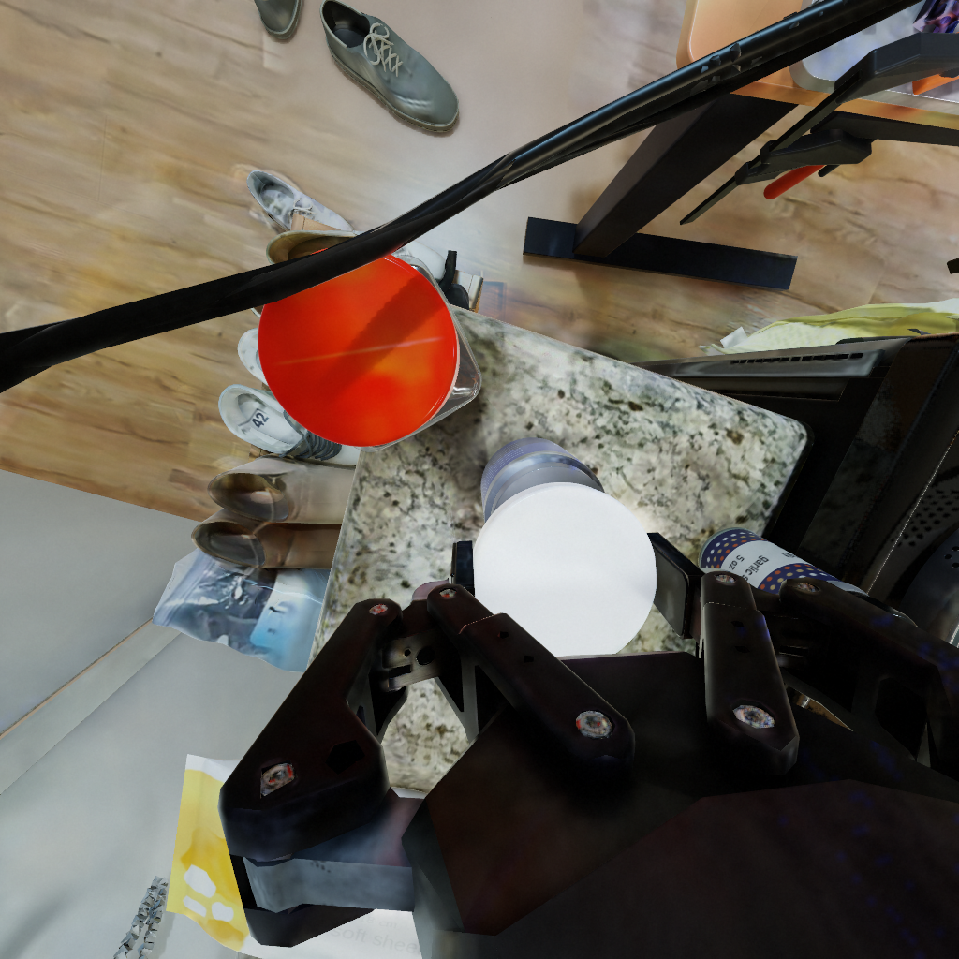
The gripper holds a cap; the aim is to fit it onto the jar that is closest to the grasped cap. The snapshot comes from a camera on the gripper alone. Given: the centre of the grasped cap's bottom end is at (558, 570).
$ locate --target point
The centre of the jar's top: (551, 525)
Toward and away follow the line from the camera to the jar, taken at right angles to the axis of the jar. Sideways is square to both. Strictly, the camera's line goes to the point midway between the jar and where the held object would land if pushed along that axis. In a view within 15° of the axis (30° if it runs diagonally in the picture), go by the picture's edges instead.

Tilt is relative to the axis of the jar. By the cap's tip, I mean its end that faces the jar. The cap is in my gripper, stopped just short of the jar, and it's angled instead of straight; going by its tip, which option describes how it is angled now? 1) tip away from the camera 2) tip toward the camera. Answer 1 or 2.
1
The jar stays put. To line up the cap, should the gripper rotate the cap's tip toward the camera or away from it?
Rotate the tip 10° toward the camera.
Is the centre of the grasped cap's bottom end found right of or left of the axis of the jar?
left
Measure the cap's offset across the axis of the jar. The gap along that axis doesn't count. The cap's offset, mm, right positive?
-6.3 mm
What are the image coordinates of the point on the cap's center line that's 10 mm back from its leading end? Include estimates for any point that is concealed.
(564, 577)
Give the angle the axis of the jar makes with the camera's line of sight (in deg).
23 deg
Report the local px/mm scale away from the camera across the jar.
1.9
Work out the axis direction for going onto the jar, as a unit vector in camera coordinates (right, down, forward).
[-0.03, -0.23, 0.97]
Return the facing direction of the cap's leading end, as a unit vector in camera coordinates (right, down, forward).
[-0.01, -0.05, 1.00]
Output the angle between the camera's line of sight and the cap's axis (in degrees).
18 deg
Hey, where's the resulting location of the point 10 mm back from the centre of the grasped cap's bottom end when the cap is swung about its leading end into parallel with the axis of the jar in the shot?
(564, 583)
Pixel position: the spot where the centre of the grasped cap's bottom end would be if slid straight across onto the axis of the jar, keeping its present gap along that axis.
(577, 568)
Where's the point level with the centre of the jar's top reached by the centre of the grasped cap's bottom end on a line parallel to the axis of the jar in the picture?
(537, 526)
